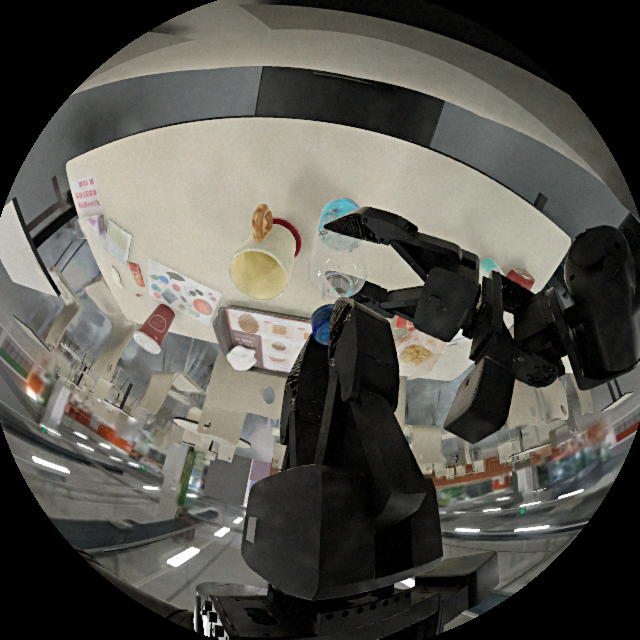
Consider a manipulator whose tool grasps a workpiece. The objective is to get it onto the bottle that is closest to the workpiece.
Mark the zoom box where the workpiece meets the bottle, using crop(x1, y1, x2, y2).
crop(260, 260, 360, 360)
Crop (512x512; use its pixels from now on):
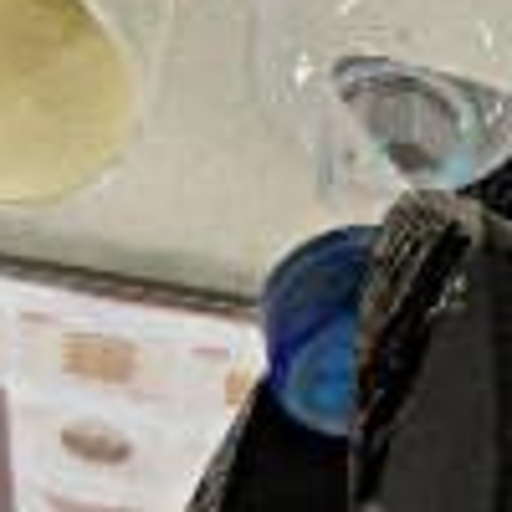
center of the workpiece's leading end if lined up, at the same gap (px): x=378, y=310
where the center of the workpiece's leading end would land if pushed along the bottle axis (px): x=369, y=177
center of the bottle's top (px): x=387, y=188
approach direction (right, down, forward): [0.10, -0.73, 0.68]
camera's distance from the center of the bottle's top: 20.7 cm
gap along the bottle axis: 29.1 mm

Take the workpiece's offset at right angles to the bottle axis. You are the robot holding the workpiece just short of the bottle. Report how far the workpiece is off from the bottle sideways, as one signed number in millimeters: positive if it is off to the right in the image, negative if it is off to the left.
-3.3 mm

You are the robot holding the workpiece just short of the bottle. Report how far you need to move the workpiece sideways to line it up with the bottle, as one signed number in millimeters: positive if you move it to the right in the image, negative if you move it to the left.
+3.3 mm

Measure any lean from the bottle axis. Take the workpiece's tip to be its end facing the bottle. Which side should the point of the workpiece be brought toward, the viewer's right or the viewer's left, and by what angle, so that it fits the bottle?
The viewer's right, 12°

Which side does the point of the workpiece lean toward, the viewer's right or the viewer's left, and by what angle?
The viewer's left, 12°
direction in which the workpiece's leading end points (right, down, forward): [-0.11, -0.70, 0.71]

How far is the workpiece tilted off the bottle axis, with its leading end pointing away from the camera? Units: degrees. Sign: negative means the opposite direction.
3
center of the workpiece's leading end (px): x=358, y=298
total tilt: 12°
